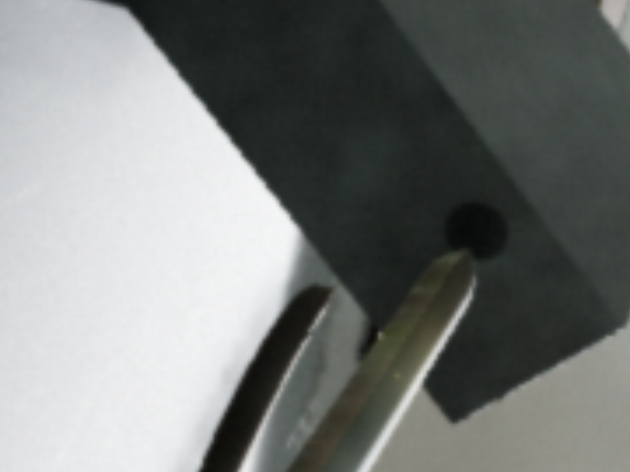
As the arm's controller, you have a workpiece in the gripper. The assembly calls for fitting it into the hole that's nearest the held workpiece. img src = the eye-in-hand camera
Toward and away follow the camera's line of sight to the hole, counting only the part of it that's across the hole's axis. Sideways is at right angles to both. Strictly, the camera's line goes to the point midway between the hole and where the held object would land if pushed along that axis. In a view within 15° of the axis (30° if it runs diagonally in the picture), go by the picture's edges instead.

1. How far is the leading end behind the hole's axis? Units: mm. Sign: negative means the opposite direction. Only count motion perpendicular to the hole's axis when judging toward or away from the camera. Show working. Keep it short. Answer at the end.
Leading end at (467, 253), hole at (476, 231)
Gap along the axis ≈ 1.7 mm
Pushed straight in, it lands at (471, 246)
Its miss has a component of 15.1 px away from the viewer
Scale that way ≈ 9.12 px/mm
Offset = 15.1 / 9.12 = 1.7 mm
Answer: 1.7
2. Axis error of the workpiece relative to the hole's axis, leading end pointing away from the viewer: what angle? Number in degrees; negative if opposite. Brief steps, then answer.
Leading end at (467, 253)
30 mm back along its center line: (387, 383)
If it were straight, that would be at (382, 398)
The difference has a component of 15.5 px toward the viewer
At about 10.35 px/mm, that's 15.5 / 10.35 = 1.5 mm
Its back end leans asin(1.5 / 30) = 3° that way, so its leading end points away from the viewer
Answer: 3
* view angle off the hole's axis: 26 degrees
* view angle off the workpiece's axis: 24 degrees
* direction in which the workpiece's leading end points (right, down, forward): [0.21, -0.37, 0.90]
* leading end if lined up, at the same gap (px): (472, 238)
